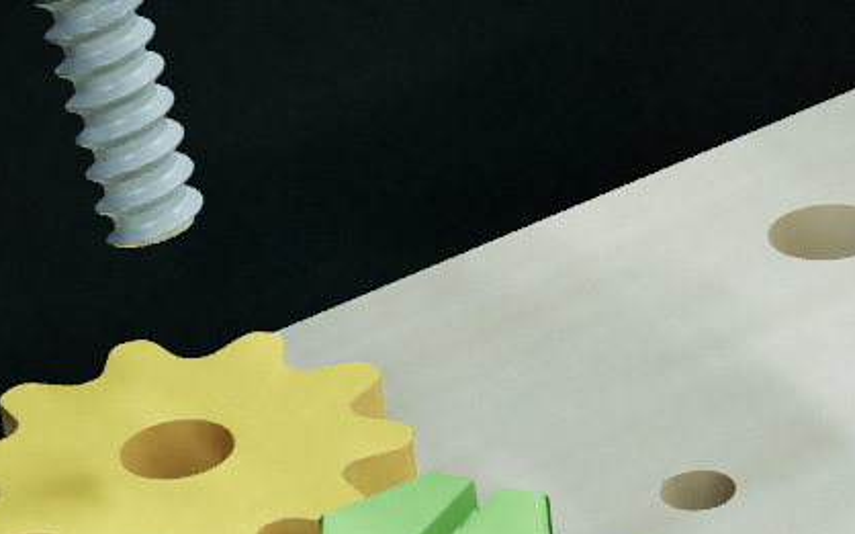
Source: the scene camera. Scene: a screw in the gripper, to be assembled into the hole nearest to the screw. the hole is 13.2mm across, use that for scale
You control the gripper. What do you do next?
Tilt the screw's upper end 7° right and 9° towards the camera, pivoting on its bottom. Move the screw 1.4 mm left and 3.1 mm away from the camera. Then slide it straight in.
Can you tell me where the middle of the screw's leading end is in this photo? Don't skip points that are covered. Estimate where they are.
(155, 233)
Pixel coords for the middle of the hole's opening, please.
(176, 447)
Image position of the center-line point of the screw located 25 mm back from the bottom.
(93, 20)
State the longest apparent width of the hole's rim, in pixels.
116 px
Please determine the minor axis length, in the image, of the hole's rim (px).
58 px
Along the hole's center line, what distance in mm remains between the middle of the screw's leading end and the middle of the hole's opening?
29.3 mm
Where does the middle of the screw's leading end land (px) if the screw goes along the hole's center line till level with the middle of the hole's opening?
(190, 459)
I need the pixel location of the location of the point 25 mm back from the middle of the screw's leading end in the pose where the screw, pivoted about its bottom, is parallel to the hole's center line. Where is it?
(123, 26)
